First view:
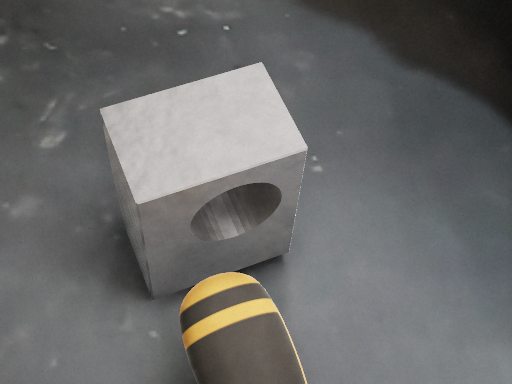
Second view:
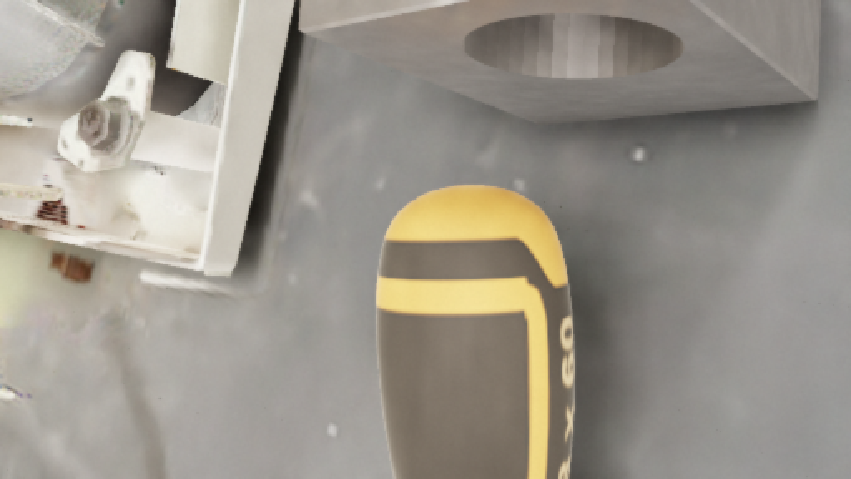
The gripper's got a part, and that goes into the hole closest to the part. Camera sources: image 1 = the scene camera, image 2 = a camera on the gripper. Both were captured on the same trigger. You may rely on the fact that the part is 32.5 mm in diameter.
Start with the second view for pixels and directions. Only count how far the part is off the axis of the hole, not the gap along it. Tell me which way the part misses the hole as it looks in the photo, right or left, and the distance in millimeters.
Left, 15 millimeters
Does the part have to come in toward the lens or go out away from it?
in
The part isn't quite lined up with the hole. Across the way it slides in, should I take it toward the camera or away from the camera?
toward
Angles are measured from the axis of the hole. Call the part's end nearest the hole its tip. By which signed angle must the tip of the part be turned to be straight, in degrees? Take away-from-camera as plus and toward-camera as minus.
+8°
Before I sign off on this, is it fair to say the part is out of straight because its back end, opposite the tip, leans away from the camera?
Yes
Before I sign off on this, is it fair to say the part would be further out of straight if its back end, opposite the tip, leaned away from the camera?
Yes
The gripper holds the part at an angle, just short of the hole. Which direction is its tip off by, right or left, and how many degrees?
Left, 5 degrees
